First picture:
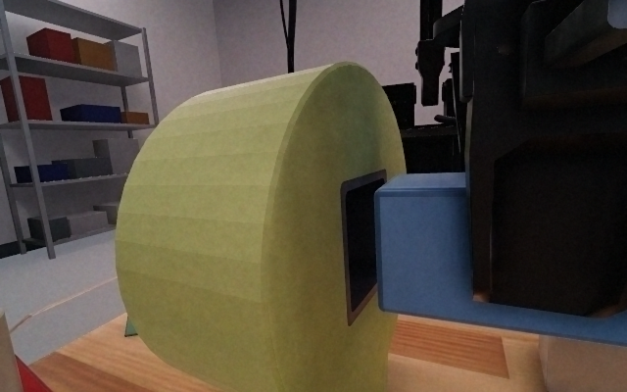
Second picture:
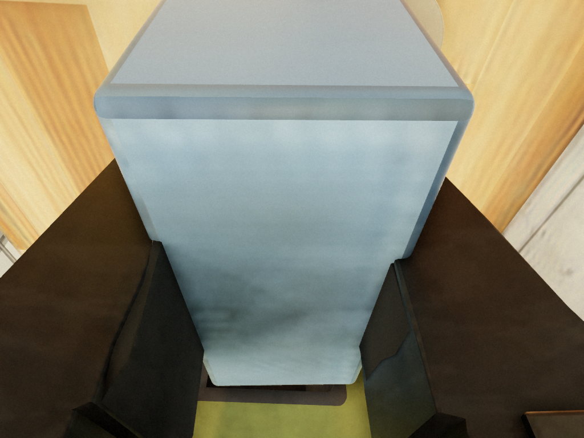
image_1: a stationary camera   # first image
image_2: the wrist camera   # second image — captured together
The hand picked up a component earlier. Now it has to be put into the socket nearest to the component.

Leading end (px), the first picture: (386, 234)
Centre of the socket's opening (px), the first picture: (369, 237)
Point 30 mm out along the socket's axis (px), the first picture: (493, 248)
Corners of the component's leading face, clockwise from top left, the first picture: (372, 189), (394, 173), (396, 266), (376, 313)
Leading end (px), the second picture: (284, 318)
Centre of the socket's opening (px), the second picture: (267, 320)
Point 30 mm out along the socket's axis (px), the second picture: (282, 240)
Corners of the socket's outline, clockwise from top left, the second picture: (212, 262), (325, 271), (334, 392), (190, 386)
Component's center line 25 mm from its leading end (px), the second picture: (285, 248)
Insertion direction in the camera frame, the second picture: [-0.13, 0.67, 0.73]
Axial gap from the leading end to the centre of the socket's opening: 6 mm
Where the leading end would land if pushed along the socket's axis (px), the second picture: (281, 330)
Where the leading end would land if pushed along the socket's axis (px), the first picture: (365, 233)
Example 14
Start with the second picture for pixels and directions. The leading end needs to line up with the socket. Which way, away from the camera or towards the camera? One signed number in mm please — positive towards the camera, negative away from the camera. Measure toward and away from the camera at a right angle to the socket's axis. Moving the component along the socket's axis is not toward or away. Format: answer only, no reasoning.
-2
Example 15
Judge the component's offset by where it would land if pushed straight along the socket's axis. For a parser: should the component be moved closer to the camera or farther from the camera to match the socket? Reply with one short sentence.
It should be moved farther from the camera.
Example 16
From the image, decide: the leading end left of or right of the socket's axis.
Right
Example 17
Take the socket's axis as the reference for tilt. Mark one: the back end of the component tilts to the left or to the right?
left
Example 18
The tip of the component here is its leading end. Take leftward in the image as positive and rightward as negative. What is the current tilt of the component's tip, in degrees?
-6°
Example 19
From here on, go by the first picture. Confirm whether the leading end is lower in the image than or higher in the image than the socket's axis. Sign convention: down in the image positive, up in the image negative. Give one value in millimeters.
-1
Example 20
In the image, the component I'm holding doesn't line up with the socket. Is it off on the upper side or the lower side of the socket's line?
upper
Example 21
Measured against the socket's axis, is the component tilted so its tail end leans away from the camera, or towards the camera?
Away
